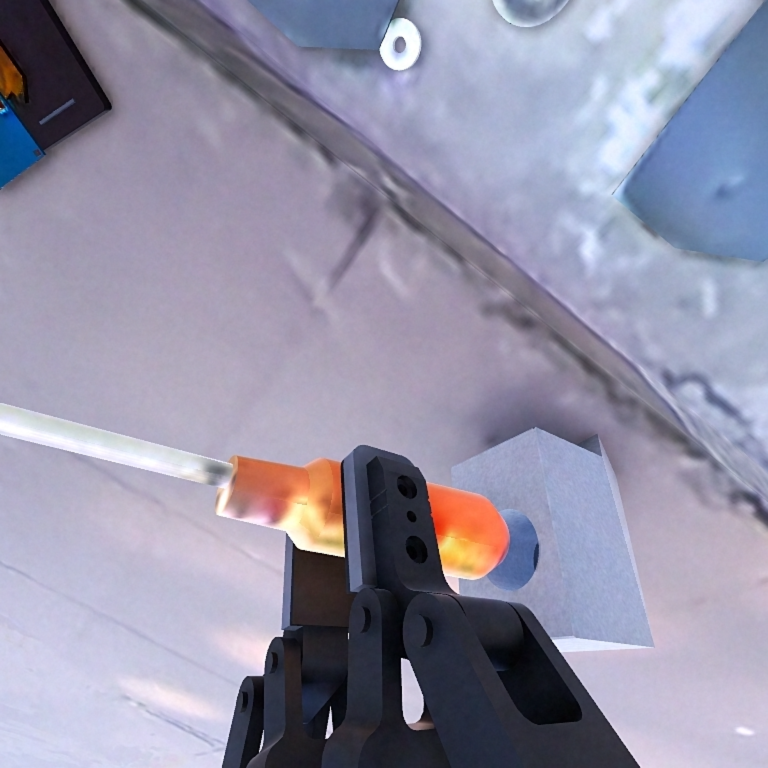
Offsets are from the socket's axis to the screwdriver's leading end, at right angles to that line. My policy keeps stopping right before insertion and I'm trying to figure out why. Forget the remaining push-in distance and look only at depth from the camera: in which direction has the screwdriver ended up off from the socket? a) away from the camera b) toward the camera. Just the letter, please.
b
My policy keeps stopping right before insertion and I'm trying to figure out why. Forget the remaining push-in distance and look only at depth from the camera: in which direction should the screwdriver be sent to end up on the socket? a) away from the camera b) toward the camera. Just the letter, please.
a
